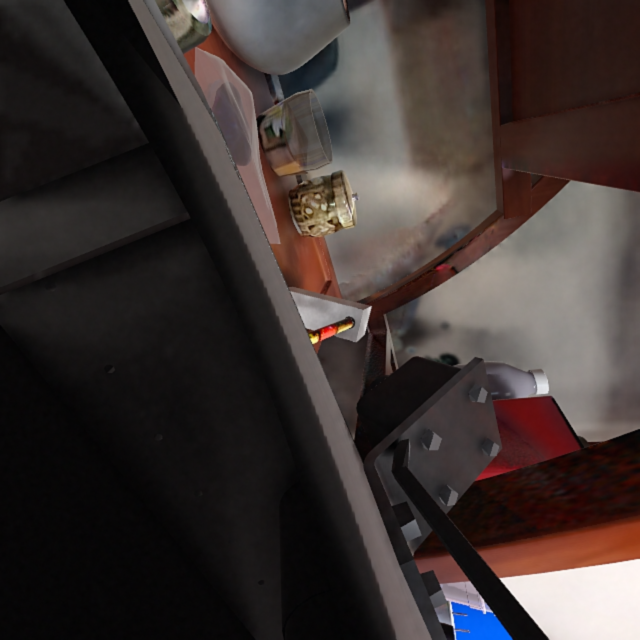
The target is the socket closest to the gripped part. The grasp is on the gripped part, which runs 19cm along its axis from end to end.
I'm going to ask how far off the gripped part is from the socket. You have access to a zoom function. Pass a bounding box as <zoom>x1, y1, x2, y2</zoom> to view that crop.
<zoom>290, 290, 390, 390</zoom>
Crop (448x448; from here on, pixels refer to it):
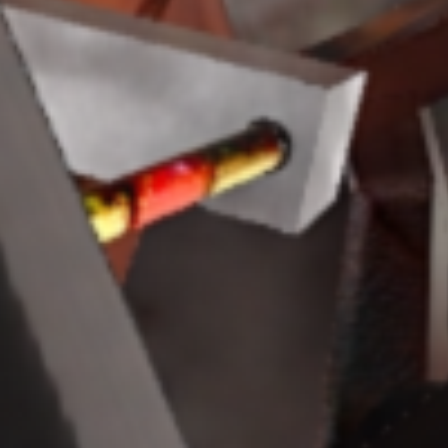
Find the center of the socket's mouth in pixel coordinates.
(264, 146)
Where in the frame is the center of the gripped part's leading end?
(266, 145)
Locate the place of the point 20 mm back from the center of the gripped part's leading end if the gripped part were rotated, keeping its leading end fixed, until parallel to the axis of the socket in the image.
(237, 161)
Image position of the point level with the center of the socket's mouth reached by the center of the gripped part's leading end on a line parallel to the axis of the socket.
(286, 134)
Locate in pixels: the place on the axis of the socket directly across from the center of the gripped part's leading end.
(242, 157)
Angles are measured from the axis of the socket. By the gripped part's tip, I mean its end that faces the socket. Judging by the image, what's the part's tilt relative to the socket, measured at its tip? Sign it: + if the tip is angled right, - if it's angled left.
21°
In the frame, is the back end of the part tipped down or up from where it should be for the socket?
down
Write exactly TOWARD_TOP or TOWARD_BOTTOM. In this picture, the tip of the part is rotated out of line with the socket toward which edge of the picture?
TOWARD_TOP
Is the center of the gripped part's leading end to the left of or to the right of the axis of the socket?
right
